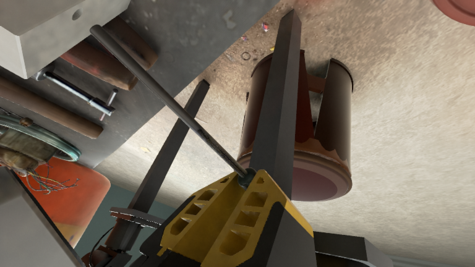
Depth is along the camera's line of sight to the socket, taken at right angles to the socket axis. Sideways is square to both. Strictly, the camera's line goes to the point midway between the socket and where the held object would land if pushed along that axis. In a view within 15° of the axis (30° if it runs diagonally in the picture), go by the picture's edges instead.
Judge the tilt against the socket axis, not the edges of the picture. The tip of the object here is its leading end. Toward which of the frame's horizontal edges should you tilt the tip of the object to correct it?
Toward the bottom edge
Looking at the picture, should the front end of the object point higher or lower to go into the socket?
lower
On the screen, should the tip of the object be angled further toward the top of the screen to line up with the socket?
No
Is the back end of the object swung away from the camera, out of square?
No
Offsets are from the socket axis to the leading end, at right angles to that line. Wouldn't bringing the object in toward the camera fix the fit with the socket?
No
